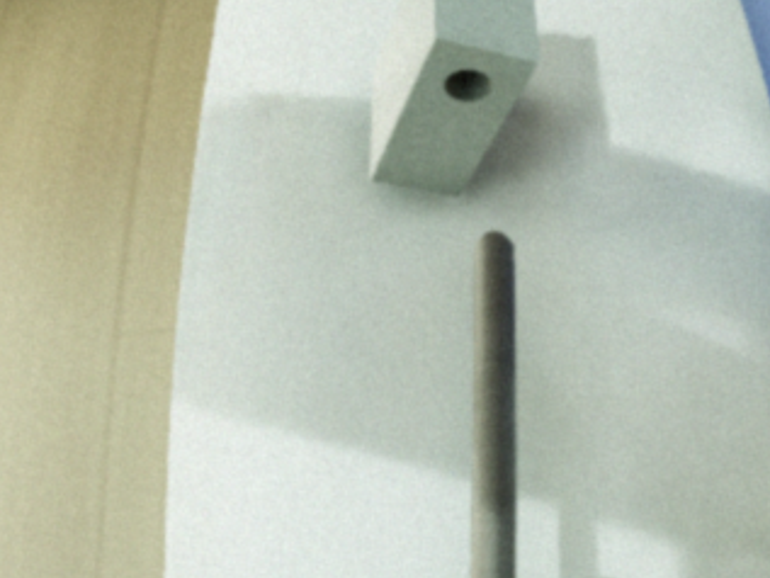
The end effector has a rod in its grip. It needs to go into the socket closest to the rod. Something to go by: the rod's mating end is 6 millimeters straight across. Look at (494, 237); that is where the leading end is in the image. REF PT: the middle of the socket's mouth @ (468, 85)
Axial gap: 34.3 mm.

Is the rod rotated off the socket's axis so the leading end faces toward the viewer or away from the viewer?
Away

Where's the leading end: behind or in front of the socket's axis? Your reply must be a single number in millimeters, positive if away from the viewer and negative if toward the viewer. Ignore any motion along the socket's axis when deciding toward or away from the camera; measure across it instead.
0.0

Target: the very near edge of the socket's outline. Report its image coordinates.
(467, 69)

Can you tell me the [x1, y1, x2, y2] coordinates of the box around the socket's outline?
[444, 69, 492, 101]

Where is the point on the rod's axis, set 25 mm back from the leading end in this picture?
(494, 371)

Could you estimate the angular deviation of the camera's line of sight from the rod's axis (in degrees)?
50

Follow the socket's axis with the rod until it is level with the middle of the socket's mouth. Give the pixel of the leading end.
(487, 85)

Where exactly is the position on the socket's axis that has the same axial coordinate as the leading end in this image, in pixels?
(472, 238)
